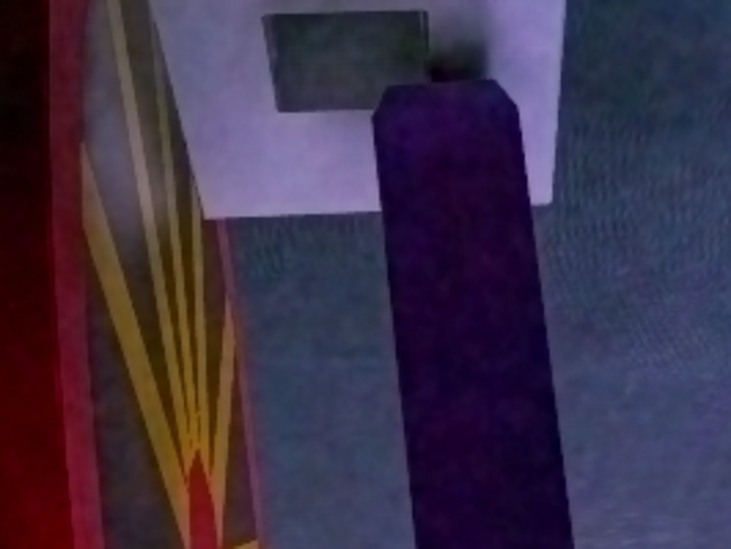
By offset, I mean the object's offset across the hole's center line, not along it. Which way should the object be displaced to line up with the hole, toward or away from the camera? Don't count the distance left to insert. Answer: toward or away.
toward
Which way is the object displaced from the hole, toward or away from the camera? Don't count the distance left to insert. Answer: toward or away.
away
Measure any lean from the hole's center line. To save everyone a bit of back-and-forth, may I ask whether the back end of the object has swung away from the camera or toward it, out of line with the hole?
Toward
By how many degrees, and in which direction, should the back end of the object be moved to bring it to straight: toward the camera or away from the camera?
2°, away from the camera
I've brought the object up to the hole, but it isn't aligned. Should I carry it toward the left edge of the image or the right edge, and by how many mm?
The left edge, 7.4 mm
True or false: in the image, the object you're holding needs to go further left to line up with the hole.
True
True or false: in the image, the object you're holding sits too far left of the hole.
False
